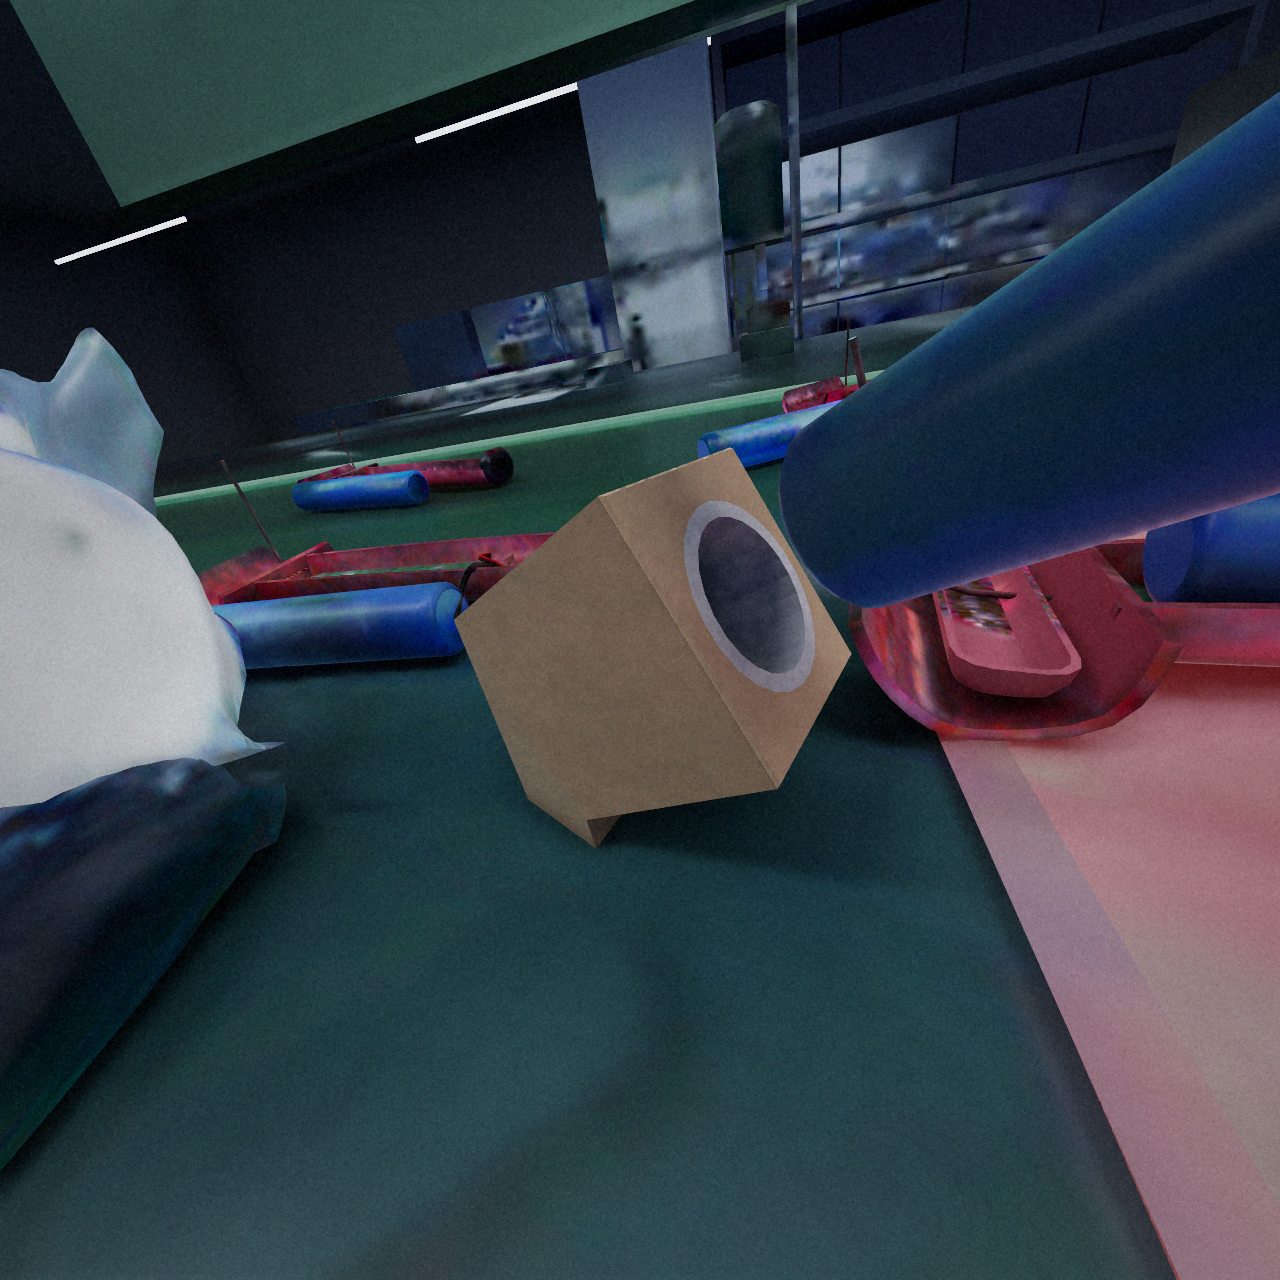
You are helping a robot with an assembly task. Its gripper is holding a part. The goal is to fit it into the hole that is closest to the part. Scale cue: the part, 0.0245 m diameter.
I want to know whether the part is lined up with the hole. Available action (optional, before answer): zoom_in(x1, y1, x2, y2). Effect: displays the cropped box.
zoom_in(500, 190, 1280, 970)
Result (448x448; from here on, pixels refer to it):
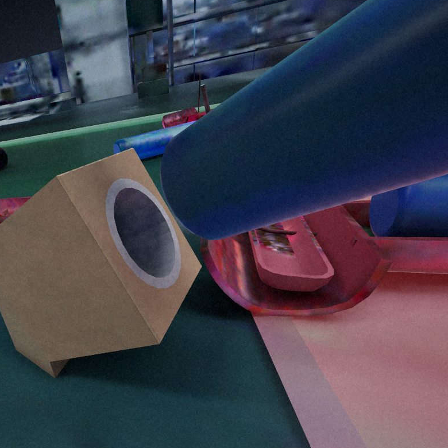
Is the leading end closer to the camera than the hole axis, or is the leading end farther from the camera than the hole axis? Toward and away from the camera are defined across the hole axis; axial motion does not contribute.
Closer
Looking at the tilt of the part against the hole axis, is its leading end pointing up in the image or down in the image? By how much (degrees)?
3 deg up
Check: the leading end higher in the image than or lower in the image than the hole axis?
Higher
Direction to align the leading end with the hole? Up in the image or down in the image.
Down
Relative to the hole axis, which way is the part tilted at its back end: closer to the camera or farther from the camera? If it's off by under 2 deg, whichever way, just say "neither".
Closer
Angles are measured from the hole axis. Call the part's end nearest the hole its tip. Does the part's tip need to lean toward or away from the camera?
It needs to lean toward the camera.
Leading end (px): [194, 189]
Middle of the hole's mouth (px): [147, 231]
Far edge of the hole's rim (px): [166, 220]
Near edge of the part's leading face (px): [162, 204]
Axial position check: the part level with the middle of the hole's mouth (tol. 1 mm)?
No
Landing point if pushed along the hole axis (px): [138, 219]
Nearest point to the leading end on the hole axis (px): [203, 204]
